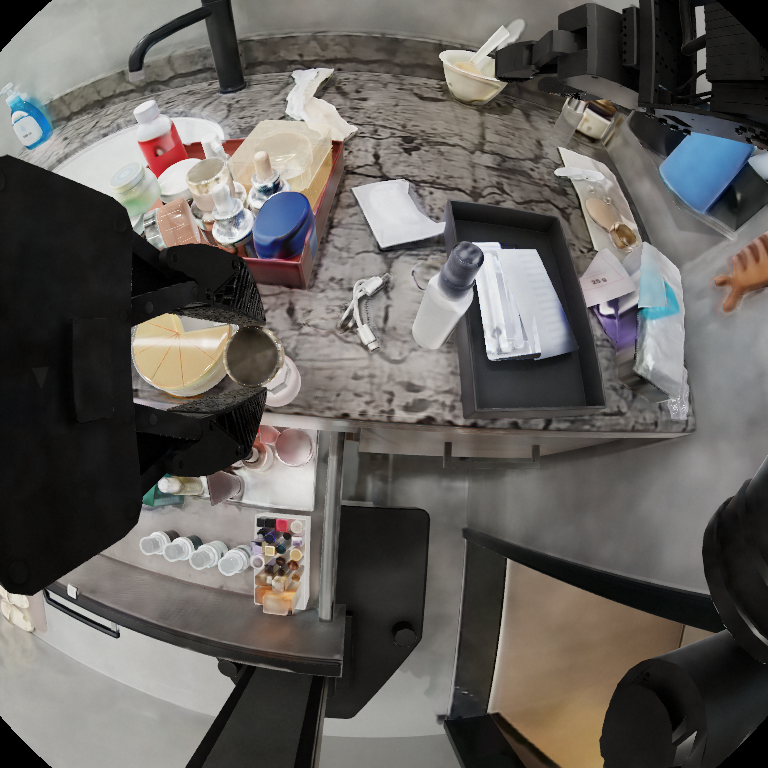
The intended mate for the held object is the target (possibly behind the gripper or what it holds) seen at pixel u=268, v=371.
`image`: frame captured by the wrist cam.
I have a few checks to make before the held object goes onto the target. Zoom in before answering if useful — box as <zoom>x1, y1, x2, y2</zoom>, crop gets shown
<zoom>190, 300, 310, 420</zoom>
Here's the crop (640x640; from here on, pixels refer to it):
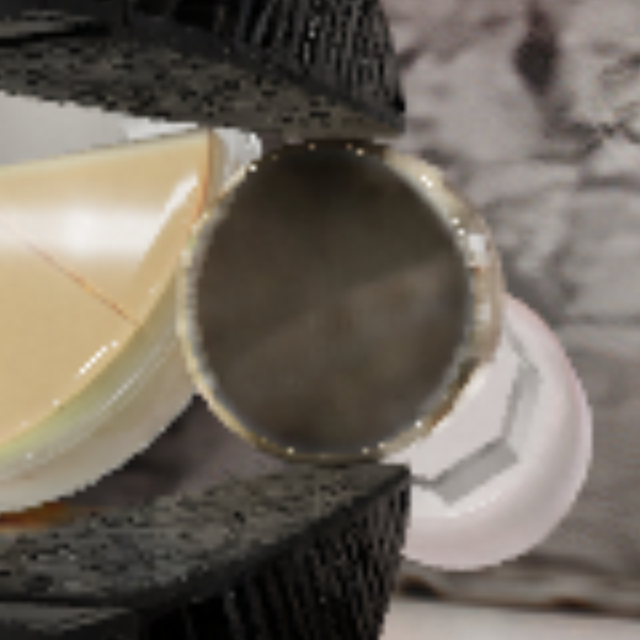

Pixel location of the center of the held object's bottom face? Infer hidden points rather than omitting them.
(354, 301)

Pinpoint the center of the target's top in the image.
(419, 379)

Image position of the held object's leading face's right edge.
(506, 302)

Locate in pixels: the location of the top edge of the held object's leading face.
(360, 143)

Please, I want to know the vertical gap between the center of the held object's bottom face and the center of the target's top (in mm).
30.1 mm

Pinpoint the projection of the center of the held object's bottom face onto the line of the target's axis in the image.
(356, 292)

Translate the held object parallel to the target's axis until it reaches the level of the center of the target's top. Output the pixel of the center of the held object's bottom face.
(417, 386)

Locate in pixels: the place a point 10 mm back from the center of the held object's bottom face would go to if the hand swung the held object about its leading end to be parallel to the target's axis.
(329, 267)

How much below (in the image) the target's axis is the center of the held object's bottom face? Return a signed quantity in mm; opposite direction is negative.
+1.0

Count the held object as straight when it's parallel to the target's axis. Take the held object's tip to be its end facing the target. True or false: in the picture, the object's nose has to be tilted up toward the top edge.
False
